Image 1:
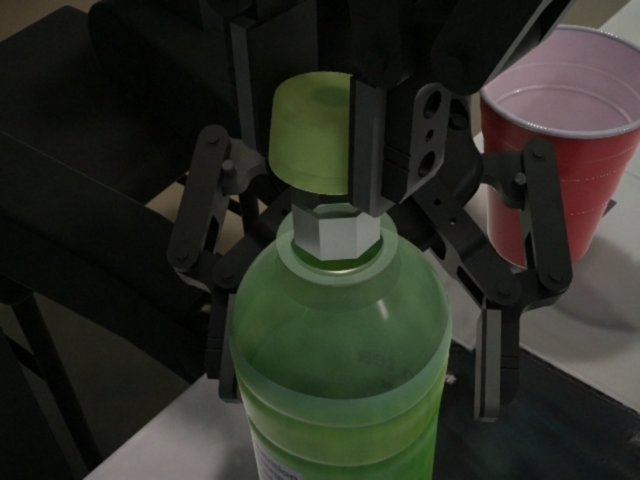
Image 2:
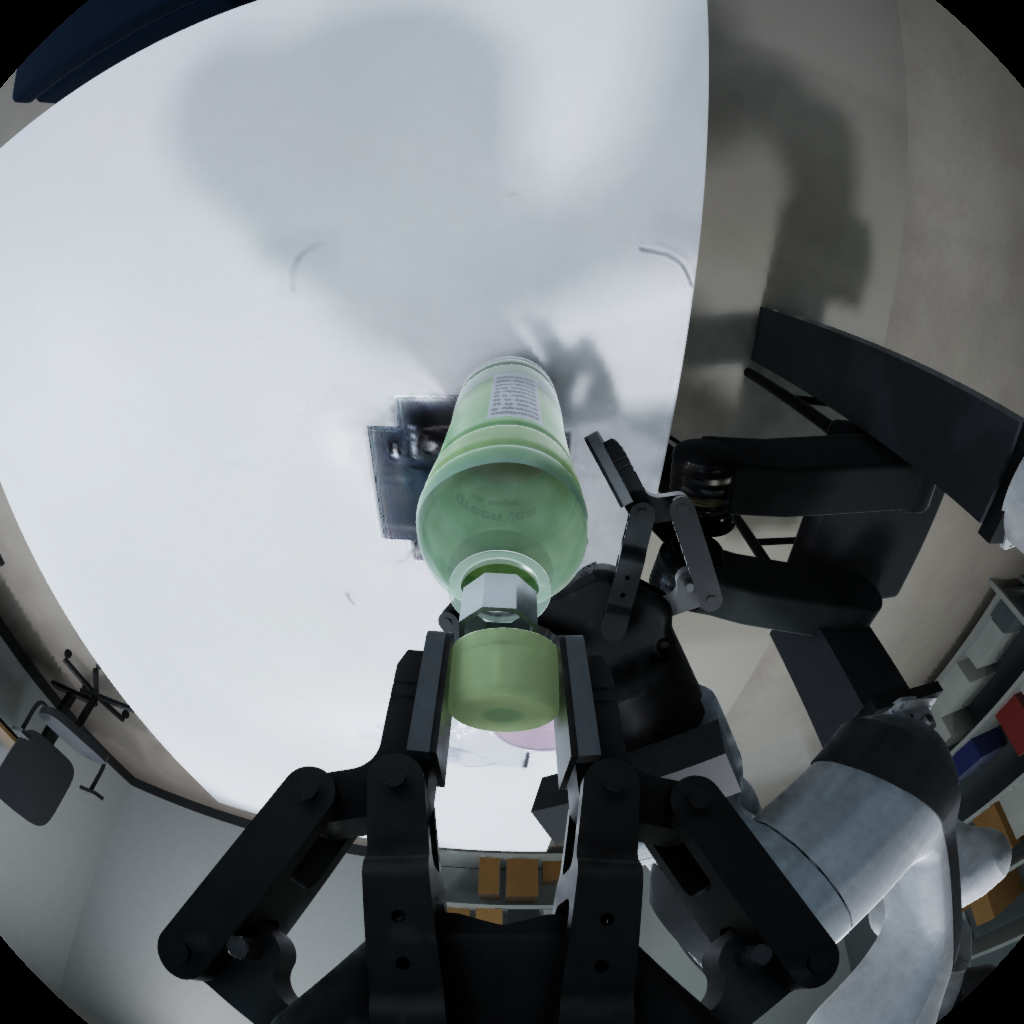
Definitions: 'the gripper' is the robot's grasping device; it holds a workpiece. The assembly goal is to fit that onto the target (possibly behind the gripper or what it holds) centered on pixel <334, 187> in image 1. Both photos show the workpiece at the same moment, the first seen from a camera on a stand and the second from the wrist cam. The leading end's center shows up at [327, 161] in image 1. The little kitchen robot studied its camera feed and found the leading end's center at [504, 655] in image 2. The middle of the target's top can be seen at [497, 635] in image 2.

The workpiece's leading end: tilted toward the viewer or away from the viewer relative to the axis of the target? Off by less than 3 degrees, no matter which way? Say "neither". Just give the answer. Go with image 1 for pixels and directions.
Toward
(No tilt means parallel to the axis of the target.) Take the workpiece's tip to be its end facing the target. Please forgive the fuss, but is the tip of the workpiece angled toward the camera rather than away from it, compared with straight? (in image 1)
Yes
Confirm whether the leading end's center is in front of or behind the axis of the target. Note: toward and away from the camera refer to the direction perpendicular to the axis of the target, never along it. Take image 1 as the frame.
Behind
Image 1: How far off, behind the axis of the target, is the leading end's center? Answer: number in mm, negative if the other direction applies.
1.5
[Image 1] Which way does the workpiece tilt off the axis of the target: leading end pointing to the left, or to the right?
Left
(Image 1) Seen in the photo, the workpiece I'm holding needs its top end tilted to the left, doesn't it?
Yes
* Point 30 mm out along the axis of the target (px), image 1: [331, 90]
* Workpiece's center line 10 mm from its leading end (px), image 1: [330, 126]
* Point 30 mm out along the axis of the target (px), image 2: [493, 724]
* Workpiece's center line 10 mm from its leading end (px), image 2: [504, 687]
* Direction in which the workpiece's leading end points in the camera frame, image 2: [0.01, -0.69, 0.73]
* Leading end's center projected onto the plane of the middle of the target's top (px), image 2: [505, 635]
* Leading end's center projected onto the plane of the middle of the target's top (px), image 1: [328, 184]
